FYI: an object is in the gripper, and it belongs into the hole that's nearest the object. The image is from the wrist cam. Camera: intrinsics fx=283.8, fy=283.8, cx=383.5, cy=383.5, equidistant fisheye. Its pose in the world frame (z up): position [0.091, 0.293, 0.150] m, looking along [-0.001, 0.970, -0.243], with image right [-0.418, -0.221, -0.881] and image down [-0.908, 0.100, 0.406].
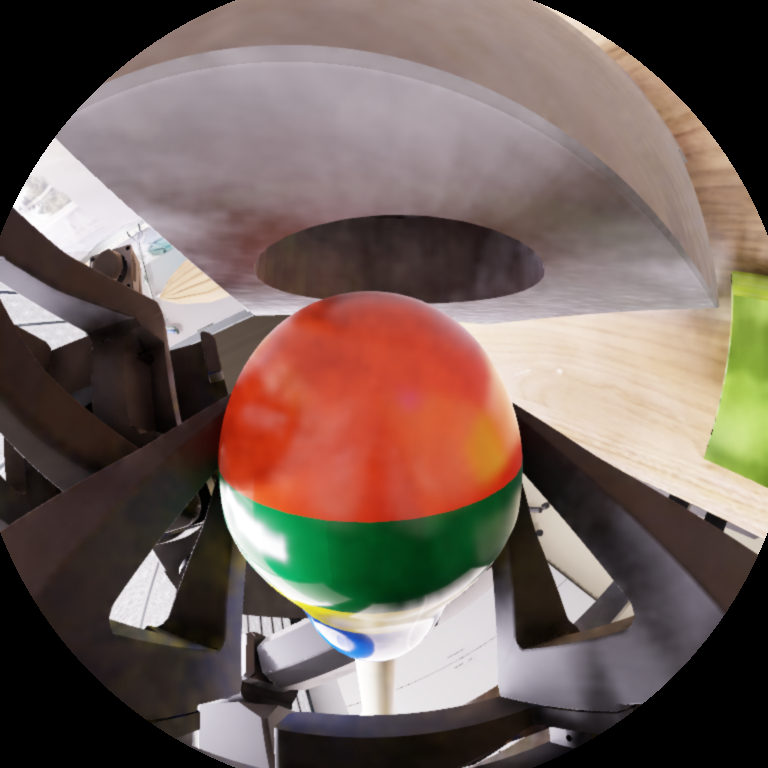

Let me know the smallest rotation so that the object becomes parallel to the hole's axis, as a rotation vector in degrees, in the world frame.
[-1, 0, -2]
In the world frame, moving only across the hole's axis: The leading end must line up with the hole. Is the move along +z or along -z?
-z
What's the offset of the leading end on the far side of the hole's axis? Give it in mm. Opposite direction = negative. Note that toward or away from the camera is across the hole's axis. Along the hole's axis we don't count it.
-8.1
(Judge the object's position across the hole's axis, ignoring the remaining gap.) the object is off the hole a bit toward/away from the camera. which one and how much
toward, 8.1 mm
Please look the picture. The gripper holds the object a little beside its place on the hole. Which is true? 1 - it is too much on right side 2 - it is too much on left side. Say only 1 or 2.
2
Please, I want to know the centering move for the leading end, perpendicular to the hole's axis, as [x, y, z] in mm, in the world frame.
[-1.9, 6.4, -7.8]
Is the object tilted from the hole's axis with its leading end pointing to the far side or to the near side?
Far side
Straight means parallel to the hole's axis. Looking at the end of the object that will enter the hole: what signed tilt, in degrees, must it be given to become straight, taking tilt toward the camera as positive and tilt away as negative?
2°
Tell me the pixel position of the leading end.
x=369, y=296
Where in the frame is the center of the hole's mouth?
x=399, y=279
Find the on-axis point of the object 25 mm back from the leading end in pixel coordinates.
x=369, y=422
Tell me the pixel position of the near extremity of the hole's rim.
x=412, y=214
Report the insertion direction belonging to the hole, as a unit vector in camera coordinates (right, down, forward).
[0.01, -0.99, -0.11]
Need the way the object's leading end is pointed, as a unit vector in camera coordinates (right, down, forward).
[0.00, -1.00, -0.08]
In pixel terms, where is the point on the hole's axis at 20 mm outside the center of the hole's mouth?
x=398, y=367
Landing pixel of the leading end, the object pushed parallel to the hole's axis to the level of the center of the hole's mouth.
x=370, y=269
